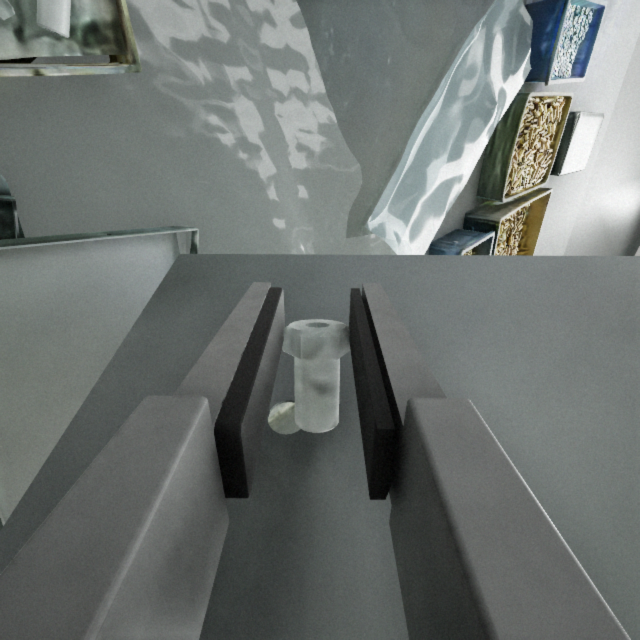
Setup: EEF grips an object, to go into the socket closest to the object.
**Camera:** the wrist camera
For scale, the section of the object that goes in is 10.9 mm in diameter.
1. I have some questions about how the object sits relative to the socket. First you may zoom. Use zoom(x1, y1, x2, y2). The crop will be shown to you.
zoom(180, 290, 430, 540)
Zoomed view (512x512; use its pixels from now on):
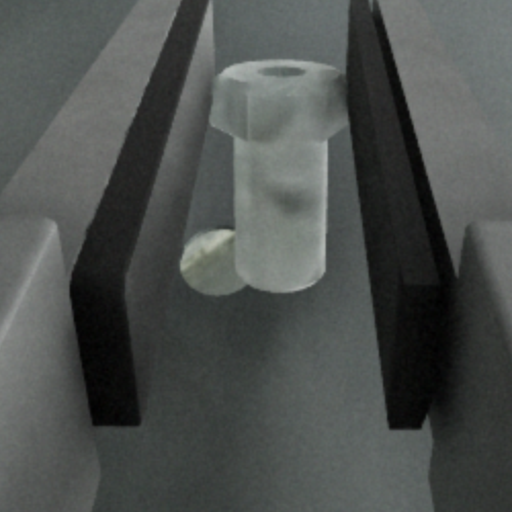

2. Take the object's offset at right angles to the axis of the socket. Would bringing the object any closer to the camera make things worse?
Yes

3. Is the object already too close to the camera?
Yes

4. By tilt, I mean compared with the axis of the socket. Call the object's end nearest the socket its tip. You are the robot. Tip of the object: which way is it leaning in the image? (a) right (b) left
b

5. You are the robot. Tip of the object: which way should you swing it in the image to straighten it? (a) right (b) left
a

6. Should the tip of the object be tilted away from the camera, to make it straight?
Yes

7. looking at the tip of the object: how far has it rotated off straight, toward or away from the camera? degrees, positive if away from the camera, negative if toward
-29°

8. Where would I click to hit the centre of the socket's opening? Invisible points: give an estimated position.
[220, 259]

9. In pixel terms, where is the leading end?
[280, 271]

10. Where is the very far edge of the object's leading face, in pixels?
[275, 250]

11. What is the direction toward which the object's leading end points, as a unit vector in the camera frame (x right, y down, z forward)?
[-0.01, 0.98, 0.20]

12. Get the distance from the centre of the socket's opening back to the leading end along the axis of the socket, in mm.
10.0

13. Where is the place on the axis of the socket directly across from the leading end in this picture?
[215, 215]

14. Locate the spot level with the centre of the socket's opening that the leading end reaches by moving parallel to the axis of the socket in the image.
[281, 314]
